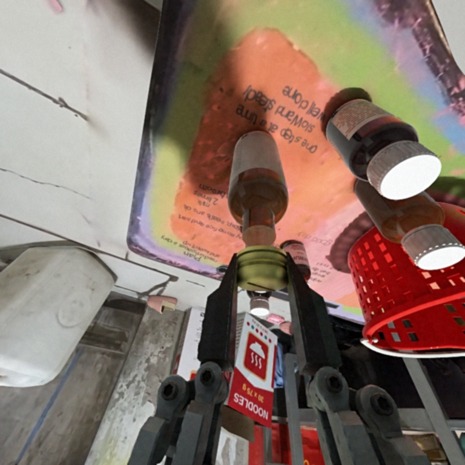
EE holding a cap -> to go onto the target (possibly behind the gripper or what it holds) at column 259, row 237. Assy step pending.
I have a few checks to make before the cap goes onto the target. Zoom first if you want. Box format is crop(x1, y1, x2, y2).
crop(230, 180, 340, 290)
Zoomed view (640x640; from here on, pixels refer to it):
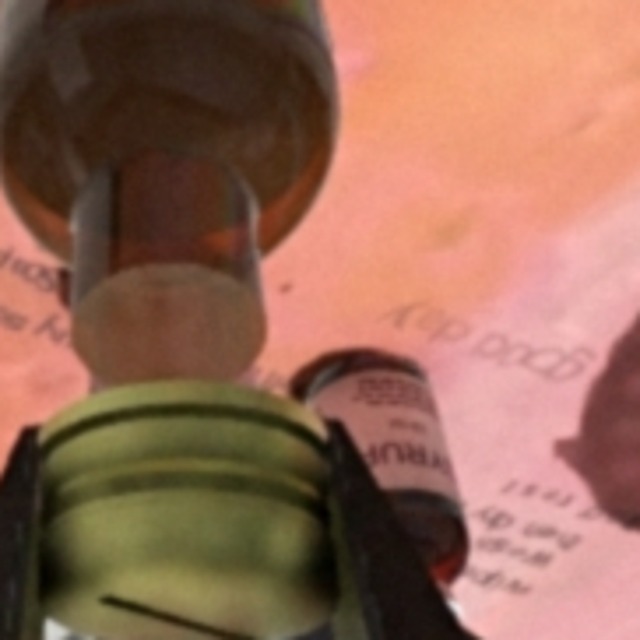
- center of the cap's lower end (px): [180, 440]
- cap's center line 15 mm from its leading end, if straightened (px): [185, 564]
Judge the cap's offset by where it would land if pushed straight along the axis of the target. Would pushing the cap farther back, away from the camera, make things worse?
Yes
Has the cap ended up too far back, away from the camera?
Yes
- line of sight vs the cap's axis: 65.9 degrees
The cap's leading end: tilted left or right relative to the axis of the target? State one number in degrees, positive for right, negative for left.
0.5
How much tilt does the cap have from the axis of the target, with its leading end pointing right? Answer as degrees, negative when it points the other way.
0.5
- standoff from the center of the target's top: 0.0140 m
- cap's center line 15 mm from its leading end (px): [184, 580]
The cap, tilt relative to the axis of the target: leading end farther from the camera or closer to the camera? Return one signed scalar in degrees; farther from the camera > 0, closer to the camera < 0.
-14.1
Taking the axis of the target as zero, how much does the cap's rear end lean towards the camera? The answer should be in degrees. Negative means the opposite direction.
-14.1
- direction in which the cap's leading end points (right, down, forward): [0.04, -0.86, 0.51]
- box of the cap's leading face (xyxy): [37, 374, 328, 493]
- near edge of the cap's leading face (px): [177, 374]
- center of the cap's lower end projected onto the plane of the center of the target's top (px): [175, 343]
